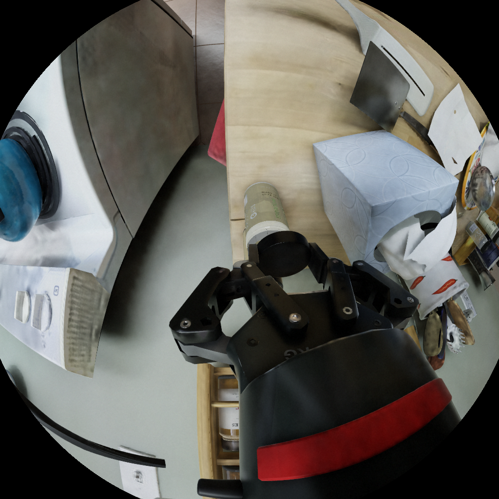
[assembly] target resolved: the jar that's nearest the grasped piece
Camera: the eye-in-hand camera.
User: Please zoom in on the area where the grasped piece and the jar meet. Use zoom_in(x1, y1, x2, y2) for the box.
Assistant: zoom_in(230, 190, 350, 310)
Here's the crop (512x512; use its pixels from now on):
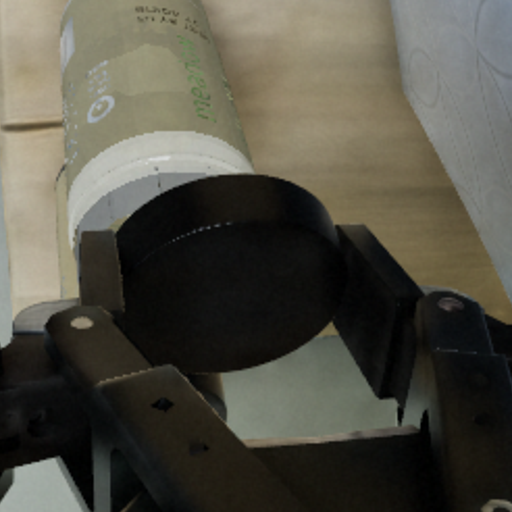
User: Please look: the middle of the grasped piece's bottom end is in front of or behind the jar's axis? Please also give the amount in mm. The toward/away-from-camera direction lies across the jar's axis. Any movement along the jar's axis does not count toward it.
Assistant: 6 mm in front
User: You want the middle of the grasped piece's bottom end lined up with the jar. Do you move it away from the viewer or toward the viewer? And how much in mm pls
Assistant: 6 mm away
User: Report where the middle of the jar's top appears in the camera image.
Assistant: [174, 266]
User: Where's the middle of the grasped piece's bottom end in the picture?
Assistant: [221, 259]
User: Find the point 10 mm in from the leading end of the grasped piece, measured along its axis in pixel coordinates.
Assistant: [229, 295]
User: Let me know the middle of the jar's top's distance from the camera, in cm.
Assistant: 18.2 cm
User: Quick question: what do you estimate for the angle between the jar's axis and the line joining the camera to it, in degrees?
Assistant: 50
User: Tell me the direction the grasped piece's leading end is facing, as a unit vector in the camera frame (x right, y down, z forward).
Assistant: [-0.06, -0.73, 0.68]
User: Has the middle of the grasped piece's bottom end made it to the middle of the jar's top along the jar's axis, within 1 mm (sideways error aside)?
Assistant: No
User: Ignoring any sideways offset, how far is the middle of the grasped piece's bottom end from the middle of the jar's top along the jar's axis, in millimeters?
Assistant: 6 mm
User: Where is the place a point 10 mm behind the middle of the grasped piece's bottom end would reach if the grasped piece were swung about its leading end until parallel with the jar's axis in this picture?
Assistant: [229, 296]
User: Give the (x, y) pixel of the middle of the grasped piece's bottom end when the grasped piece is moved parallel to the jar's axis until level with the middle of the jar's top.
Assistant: [217, 240]
